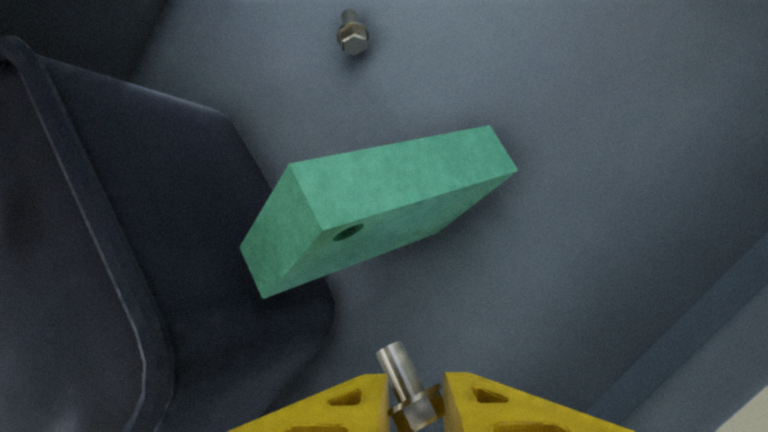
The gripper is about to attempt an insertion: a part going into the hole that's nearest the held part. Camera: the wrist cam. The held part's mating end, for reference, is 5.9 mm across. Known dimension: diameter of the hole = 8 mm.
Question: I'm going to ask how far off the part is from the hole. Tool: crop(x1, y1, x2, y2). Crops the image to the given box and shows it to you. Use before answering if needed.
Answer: crop(230, 132, 530, 432)
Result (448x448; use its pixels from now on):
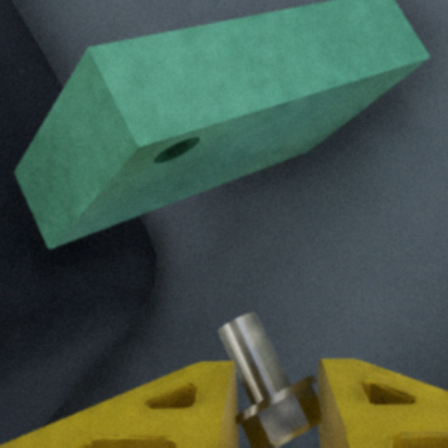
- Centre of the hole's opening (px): x=176, y=150
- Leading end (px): x=236, y=321
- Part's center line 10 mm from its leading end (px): x=269, y=389
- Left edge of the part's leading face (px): x=217, y=331
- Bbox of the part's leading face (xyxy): [217, 311, 255, 331]
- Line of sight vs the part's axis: 83°
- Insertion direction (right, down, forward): [-0.46, -0.86, 0.23]
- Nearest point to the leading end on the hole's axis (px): x=258, y=309
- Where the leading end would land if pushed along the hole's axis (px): x=153, y=156
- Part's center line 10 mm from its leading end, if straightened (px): x=270, y=388
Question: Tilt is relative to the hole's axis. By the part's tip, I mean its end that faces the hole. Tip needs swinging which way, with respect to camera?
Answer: Toward the camera.
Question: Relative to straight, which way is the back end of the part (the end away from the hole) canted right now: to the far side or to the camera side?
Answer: Camera side
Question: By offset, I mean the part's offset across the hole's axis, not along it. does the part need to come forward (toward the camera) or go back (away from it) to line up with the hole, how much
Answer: back, 3 mm
